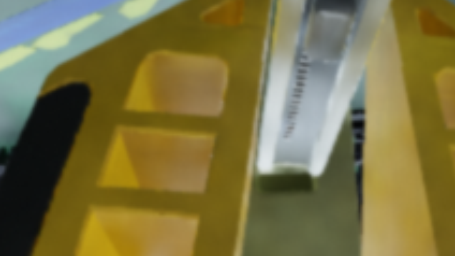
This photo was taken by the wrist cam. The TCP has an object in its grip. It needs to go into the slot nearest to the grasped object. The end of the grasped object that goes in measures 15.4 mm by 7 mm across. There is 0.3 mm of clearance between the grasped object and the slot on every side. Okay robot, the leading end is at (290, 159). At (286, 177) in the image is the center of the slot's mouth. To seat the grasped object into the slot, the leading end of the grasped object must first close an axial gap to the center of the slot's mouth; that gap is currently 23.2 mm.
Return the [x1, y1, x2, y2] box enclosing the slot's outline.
[255, 161, 318, 193]
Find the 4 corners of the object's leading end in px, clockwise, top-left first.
(259, 141), (323, 148), (321, 177), (255, 170)
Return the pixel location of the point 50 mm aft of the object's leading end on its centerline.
(312, 73)
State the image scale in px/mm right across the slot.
3.8
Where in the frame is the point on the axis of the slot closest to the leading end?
(291, 159)
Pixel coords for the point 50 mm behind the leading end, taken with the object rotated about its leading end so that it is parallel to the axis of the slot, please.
(305, 100)
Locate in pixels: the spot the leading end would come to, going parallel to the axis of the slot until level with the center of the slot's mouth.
(285, 177)
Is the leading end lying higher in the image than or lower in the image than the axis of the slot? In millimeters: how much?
0.0 mm
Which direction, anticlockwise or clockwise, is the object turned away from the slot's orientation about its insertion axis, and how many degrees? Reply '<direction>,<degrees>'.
clockwise,7.8
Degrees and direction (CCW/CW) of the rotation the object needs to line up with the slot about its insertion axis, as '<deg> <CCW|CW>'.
7.8 CCW
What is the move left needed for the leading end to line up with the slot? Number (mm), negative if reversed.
-0.3
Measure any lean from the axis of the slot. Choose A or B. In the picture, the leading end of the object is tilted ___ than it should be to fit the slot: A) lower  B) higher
A
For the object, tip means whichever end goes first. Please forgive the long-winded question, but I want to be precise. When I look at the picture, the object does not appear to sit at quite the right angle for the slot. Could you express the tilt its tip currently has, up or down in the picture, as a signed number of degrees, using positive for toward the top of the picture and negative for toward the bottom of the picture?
-5.7°
